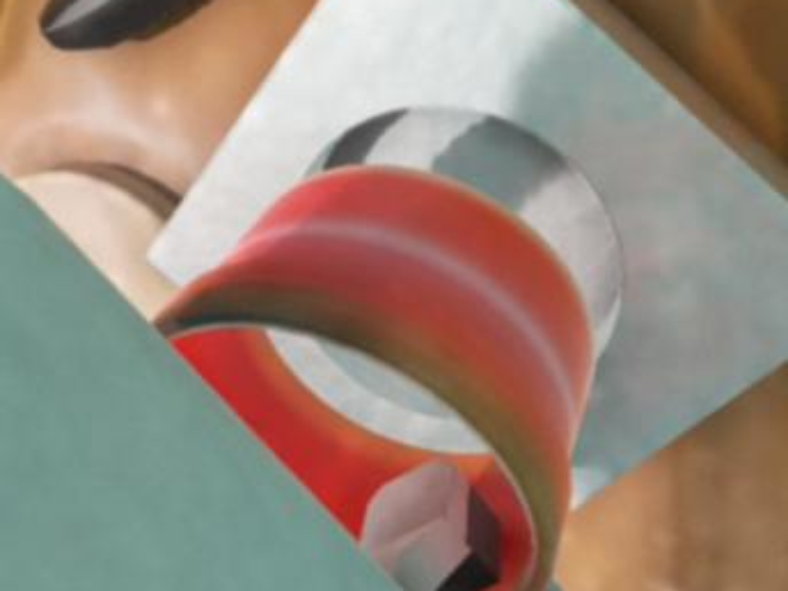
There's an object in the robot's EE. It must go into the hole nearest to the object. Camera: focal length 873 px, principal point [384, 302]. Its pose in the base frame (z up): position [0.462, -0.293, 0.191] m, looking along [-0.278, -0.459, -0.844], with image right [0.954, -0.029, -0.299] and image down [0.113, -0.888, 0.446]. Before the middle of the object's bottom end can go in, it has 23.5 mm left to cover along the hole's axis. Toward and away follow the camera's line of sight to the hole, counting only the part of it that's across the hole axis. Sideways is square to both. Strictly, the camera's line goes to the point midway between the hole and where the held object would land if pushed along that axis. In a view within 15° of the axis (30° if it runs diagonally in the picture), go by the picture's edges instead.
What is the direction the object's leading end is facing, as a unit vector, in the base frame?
[0.07, 0.19, -0.98]
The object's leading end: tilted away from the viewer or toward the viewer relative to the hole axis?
toward
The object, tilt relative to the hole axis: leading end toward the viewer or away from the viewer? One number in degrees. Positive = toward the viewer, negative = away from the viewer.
12
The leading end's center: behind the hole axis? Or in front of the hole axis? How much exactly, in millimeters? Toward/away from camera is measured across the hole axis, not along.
in front, 1 mm
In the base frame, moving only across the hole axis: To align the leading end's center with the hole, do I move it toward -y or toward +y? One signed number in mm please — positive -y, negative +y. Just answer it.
1
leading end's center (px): [410, 326]
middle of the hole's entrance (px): [443, 276]
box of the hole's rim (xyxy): [284, 104, 621, 420]
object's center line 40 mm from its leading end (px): [318, 496]
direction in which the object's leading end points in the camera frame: [0.36, -0.60, 0.72]
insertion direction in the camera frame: [0.30, -0.45, 0.84]
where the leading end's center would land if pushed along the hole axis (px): [442, 272]
